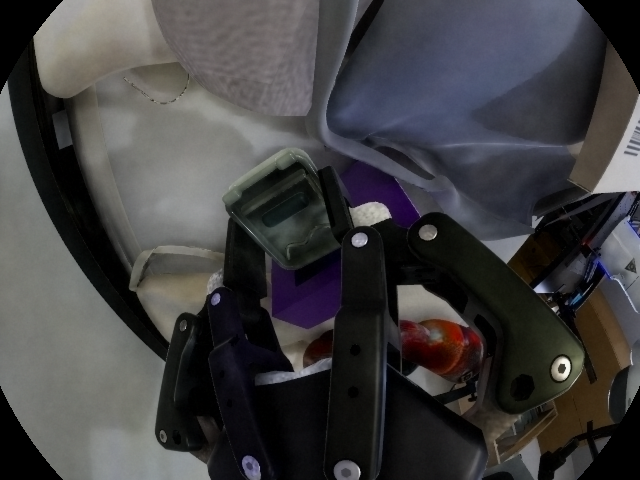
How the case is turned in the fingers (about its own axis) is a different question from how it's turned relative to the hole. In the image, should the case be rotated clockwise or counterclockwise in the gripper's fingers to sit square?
clockwise
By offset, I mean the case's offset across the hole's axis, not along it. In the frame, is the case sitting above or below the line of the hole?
Above
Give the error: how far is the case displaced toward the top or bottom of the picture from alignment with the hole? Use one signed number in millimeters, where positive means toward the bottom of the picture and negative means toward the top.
-3.5 mm
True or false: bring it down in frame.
True
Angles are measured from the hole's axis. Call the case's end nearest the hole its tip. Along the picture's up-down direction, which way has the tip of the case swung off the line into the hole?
Downward
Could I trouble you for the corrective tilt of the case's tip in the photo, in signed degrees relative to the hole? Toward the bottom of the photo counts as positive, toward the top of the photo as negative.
-13°
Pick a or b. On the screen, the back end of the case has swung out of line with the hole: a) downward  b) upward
b
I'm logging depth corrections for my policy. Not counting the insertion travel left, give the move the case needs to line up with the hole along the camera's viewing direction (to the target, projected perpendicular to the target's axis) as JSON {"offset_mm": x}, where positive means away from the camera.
{"offset_mm": -1.8}
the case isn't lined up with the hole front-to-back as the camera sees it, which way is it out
back, away from the camera
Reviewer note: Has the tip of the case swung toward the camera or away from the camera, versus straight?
The tip has swung 3° away from the camera.
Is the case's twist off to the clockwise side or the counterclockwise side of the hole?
counterclockwise
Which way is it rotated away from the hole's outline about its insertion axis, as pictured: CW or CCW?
CCW
